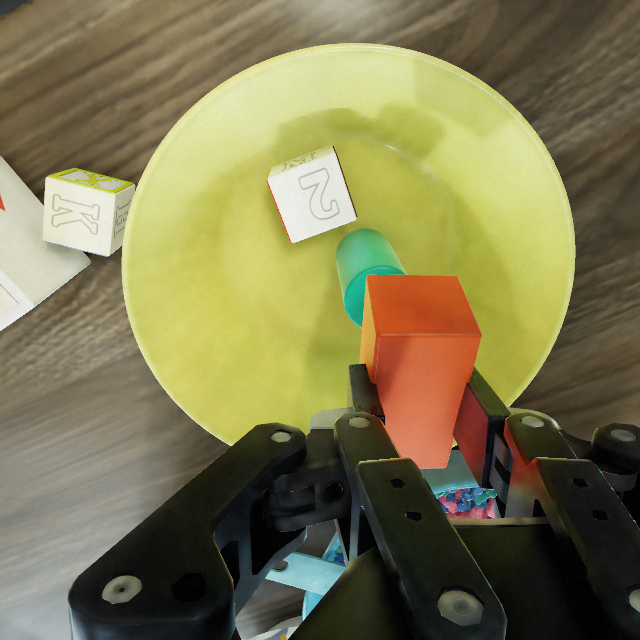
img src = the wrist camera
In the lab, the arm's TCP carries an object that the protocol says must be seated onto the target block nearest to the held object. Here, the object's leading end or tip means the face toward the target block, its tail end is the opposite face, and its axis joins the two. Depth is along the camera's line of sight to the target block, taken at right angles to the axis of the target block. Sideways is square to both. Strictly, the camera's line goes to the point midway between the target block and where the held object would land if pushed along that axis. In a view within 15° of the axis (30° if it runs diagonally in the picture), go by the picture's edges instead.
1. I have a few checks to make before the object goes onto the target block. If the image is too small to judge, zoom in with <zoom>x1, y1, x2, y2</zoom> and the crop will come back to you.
<zoom>230, 190, 500, 460</zoom>
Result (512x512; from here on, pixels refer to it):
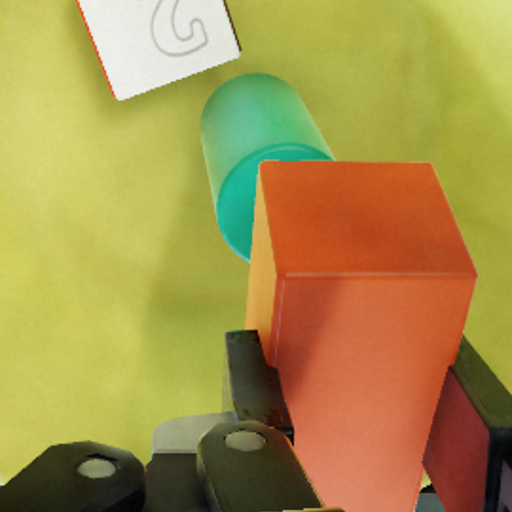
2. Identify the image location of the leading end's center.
(325, 294)
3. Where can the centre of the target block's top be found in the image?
(284, 209)
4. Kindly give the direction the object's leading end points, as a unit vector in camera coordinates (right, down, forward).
[-0.02, -0.62, 0.78]
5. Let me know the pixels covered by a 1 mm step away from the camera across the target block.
4.4
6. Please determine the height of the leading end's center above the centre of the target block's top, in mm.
31
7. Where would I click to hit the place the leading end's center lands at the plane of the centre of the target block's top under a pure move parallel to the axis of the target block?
(300, 229)
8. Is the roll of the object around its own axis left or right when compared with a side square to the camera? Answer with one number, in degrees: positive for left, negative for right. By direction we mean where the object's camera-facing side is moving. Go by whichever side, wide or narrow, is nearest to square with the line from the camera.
-15
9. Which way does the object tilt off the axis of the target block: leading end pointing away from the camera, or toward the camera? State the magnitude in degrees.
14° toward
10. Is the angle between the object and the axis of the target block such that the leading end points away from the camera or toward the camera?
toward
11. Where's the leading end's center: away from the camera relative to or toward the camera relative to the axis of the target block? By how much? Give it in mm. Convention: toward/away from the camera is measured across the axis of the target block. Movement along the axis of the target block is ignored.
6 mm away
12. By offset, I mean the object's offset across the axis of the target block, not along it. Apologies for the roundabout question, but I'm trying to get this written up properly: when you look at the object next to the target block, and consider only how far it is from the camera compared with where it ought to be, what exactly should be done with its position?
Move it closer to the camera
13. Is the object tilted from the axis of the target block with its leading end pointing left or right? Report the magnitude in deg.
6° right
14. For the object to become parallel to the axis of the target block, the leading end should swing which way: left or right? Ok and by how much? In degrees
6° left
